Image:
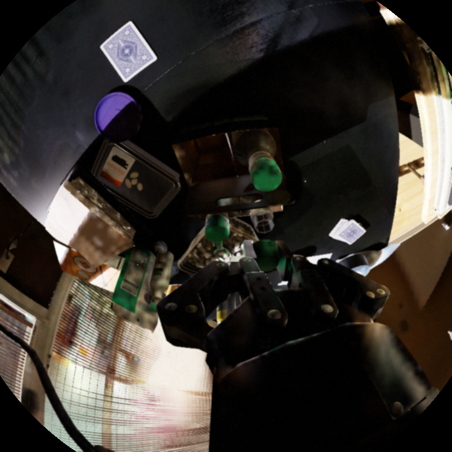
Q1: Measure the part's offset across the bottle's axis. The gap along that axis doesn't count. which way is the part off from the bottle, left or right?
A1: left
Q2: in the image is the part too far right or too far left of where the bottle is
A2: too far left
